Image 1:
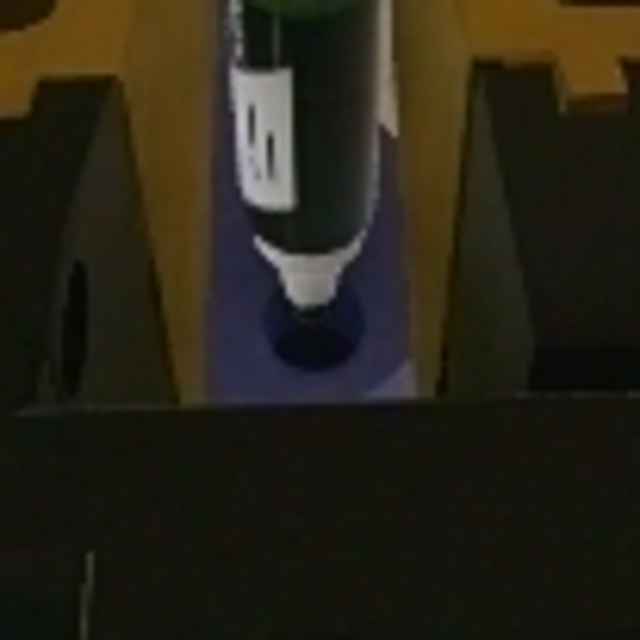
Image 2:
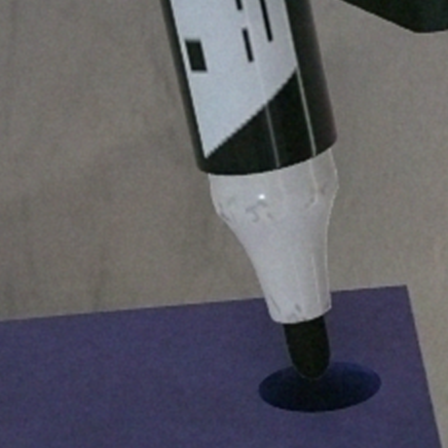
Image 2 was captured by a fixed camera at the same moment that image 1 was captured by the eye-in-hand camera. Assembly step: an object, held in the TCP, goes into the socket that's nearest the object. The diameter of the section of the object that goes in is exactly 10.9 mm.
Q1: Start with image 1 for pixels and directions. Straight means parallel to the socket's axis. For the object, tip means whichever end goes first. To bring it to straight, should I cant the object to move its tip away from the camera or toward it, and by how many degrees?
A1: Tip away from the camera, 8°
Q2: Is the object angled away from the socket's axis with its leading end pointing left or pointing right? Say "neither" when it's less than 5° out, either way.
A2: neither
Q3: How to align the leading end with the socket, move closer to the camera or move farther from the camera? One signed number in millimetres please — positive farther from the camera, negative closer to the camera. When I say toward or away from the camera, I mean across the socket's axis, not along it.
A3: 0
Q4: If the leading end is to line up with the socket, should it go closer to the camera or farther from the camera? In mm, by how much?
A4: 0 mm
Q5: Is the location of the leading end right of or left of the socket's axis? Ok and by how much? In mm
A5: 0 mm
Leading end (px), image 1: (311,316)
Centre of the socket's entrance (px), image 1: (314,320)
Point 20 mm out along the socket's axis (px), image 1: (315,256)
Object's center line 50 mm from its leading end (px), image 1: (306,69)
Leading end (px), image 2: (315,379)
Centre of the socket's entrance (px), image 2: (319,386)
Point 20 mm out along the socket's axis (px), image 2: (306,213)
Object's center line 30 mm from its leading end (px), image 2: (259,115)
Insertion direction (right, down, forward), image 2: [0.07, 0.91, 0.41]
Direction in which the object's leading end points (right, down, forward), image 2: [0.20, 0.92, 0.34]
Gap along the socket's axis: 1 mm
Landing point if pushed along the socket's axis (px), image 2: (316,387)
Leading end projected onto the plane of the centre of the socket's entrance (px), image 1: (311,319)
